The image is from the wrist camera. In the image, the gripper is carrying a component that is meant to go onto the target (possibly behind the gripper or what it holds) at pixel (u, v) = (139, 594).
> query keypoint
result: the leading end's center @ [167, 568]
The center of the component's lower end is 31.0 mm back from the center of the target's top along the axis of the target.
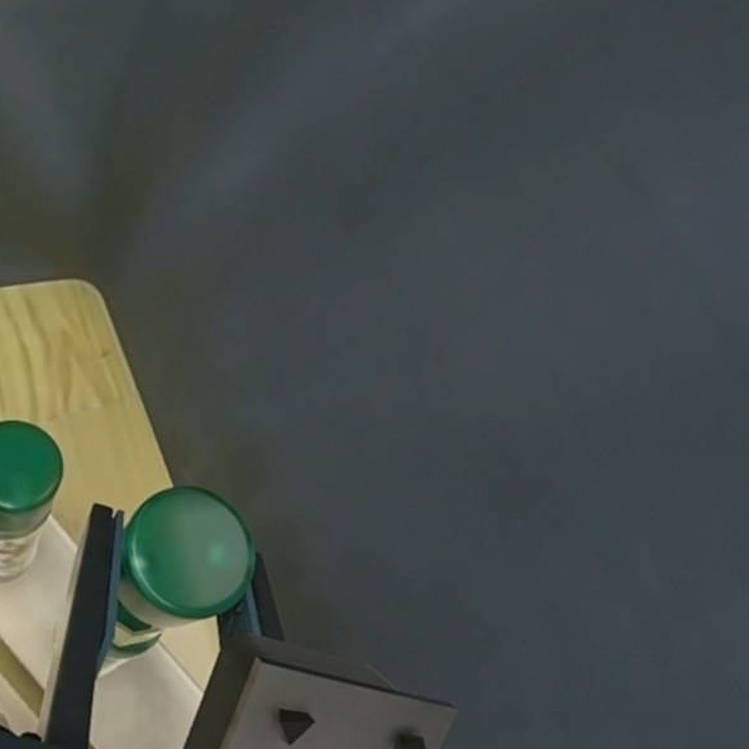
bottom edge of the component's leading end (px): [166, 628]

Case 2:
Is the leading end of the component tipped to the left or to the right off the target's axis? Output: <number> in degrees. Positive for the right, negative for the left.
1
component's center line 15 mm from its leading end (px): [184, 556]
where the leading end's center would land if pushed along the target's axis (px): [139, 594]

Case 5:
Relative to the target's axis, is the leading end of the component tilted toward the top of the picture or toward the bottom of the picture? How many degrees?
up, 4 degrees

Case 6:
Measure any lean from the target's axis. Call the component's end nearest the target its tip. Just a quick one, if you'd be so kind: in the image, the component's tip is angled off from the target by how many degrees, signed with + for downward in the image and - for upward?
-4°
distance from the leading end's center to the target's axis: 0.0 mm
